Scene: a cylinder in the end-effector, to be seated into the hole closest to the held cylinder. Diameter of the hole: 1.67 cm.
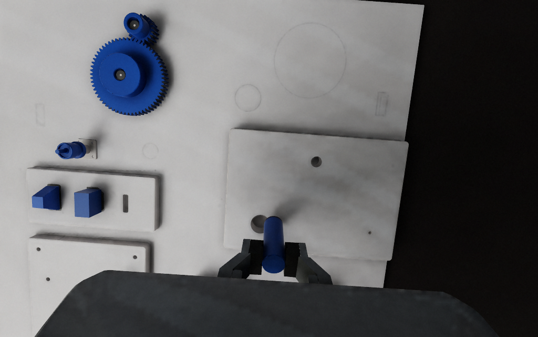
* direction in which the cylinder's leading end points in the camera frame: [0.01, -0.35, 0.94]
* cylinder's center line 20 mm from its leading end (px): [273, 238]
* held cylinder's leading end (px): [273, 223]
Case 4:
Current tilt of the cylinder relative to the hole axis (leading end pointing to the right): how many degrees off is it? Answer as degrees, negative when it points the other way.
-1
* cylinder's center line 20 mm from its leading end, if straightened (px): [273, 232]
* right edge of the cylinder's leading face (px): [282, 224]
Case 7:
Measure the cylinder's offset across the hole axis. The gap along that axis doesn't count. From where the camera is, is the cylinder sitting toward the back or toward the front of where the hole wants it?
front
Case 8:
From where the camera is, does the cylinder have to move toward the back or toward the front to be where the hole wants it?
back
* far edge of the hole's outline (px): [259, 233]
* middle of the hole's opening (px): [260, 224]
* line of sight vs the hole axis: 20°
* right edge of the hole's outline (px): [269, 225]
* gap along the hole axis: 8.4 mm
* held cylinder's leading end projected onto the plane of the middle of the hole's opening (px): [273, 220]
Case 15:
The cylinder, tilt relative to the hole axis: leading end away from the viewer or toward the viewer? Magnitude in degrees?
toward, 13°
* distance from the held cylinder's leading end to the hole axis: 12.0 mm
